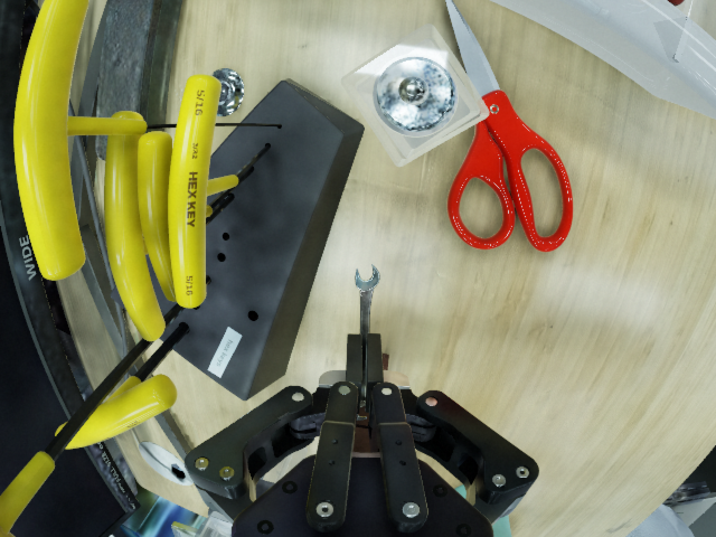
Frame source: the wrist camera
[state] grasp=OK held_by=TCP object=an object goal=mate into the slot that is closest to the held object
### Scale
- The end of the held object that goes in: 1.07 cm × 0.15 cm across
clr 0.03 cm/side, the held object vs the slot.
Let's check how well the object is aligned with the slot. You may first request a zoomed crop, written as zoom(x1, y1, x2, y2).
zoom(290, 340, 410, 460)
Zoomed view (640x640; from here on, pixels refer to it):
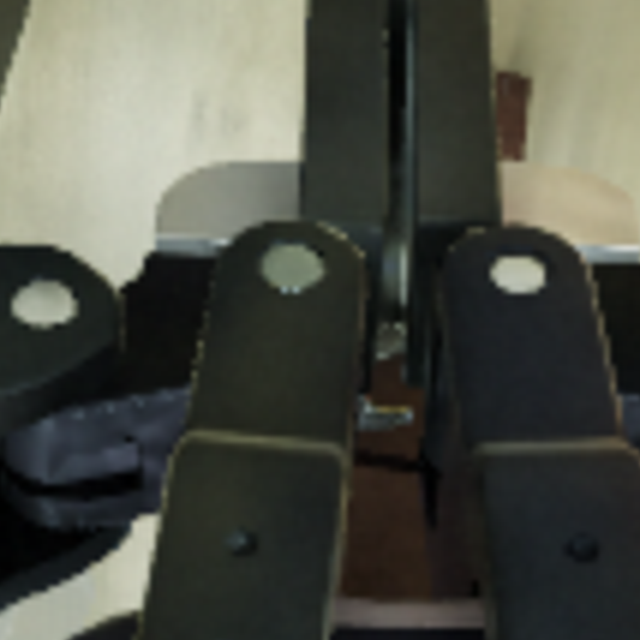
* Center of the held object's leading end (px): (372, 429)
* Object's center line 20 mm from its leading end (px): (382, 269)
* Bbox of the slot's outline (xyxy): [343, 447, 454, 479]
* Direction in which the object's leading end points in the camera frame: [-0.05, 0.98, 0.18]
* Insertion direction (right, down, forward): [-0.04, 0.91, 0.42]
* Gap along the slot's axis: 1 mm
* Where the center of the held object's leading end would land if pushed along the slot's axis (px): (372, 434)
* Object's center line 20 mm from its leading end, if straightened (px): (381, 297)
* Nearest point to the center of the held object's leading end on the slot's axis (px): (399, 459)

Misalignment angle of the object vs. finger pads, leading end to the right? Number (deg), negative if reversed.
0.1

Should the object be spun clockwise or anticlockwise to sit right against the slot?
clockwise

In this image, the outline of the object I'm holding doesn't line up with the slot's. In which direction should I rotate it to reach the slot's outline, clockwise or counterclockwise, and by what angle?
Clockwise, 11.9°.

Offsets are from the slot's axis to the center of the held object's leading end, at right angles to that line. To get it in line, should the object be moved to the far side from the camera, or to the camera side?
To the camera side, 4 mm.

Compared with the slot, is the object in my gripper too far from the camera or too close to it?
It's too far from the camera.

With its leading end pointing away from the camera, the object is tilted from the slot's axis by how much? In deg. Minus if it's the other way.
-14.0

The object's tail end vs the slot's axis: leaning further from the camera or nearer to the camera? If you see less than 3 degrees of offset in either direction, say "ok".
Further

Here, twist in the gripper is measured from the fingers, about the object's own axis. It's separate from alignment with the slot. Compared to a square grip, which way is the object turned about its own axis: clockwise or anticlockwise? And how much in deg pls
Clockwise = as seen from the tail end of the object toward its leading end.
Anticlockwise, 0.9 degrees

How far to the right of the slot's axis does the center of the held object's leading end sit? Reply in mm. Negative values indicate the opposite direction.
-3

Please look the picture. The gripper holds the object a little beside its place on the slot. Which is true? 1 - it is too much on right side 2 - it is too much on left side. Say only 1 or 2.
2
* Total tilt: 14.0 degrees
